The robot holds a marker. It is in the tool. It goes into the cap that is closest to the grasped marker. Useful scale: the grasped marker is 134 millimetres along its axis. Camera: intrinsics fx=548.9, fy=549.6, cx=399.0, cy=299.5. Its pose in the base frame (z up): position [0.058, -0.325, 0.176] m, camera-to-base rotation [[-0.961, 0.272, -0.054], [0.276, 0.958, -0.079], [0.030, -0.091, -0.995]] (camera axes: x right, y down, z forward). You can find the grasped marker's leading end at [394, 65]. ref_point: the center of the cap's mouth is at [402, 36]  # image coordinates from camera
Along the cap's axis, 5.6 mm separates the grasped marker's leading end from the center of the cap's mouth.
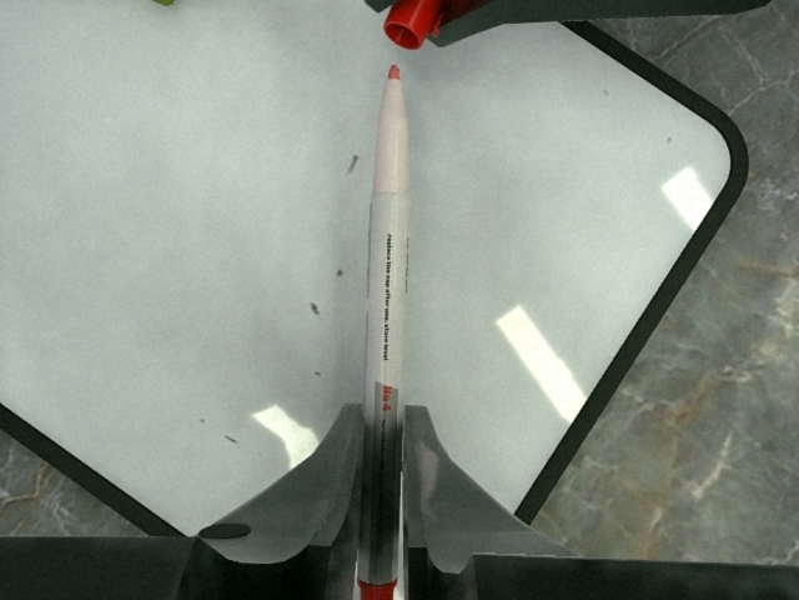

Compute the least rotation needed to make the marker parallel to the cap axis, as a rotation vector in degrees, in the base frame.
[3, -3, -22]

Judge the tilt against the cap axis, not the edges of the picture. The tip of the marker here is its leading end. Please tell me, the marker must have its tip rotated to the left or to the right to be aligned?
To the right.

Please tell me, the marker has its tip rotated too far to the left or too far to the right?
Too far to the left.

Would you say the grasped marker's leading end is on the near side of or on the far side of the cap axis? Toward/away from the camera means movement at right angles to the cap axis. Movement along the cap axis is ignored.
Far side

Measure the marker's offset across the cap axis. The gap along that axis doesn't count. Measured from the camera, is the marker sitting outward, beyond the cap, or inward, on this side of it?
Outward

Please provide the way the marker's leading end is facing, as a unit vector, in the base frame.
[-0.30, -0.95, 0.08]

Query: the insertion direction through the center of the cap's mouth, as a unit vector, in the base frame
[-0.64, -0.77, 0.02]
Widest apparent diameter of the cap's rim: 37 px
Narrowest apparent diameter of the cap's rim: 18 px
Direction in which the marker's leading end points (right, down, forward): [0.03, -1.00, 0.01]
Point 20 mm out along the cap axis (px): [368, 109]
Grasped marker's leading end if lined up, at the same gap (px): [393, 56]
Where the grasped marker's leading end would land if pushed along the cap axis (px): [403, 45]
